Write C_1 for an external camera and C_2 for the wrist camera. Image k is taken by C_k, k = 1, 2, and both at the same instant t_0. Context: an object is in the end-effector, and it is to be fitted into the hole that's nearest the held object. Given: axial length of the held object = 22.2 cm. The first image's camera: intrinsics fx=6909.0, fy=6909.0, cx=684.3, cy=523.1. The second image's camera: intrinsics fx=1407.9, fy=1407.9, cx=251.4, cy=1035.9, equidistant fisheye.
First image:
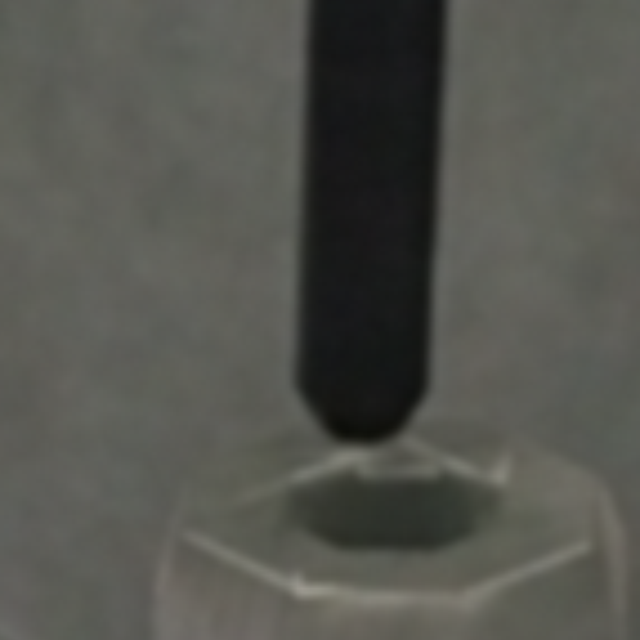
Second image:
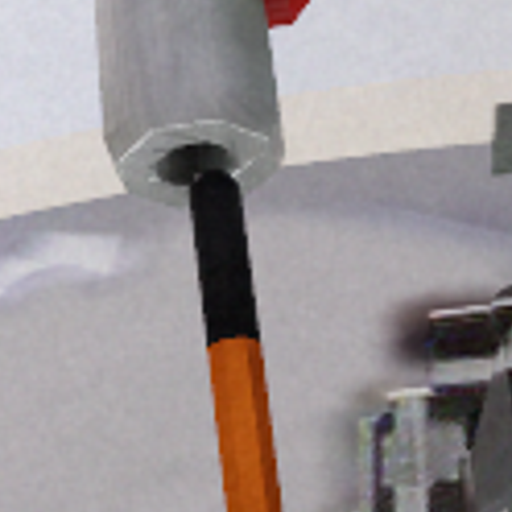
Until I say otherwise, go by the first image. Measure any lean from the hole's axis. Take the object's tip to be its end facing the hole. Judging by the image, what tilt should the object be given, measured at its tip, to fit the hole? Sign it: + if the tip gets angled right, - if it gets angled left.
2°

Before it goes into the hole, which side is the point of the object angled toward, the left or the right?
It's angled toward the left.

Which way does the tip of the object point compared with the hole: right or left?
Left

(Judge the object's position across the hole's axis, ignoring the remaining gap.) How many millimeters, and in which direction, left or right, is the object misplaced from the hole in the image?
1.6 mm, left

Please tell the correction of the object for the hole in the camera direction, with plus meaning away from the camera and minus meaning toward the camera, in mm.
-2.1 mm
